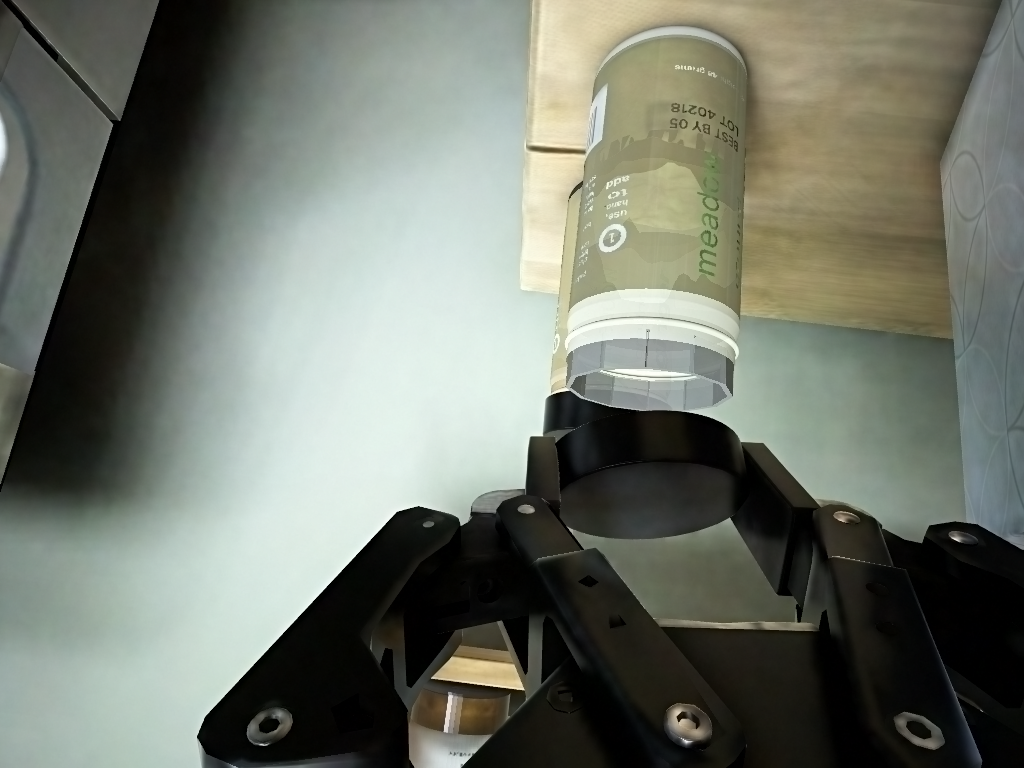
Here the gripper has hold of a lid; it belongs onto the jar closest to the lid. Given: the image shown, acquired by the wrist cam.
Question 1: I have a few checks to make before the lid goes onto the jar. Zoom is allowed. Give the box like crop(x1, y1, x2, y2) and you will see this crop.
crop(490, 280, 840, 630)
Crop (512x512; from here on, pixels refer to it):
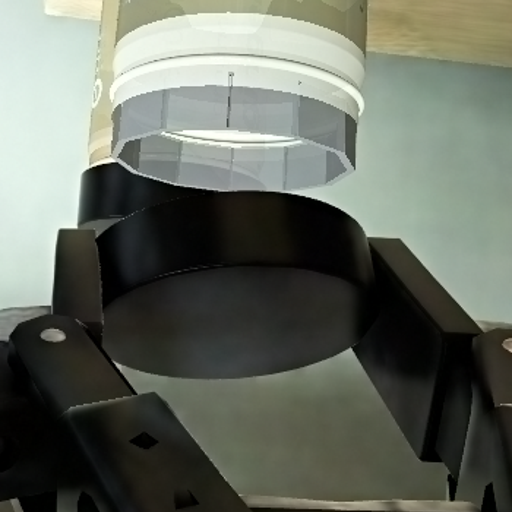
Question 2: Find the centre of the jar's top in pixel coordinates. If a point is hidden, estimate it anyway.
(228, 163)
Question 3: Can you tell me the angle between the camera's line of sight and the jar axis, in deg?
74°
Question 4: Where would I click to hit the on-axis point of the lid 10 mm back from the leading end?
(228, 313)
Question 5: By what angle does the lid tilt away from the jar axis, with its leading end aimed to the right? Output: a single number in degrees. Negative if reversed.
-10
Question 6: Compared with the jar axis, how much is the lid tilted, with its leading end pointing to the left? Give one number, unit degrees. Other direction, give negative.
10
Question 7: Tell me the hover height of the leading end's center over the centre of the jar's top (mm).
18.6 mm
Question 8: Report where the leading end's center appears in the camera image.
(222, 262)
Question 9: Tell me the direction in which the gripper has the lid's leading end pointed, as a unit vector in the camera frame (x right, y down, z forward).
[0.01, -0.82, 0.57]
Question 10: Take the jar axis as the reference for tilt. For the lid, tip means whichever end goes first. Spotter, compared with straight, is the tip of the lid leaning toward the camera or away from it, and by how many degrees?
Away from the camera, 18°
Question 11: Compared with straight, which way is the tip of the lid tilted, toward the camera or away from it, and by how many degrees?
Away from the camera, 18°
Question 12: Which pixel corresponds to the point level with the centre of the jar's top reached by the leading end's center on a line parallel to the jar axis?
(228, 164)
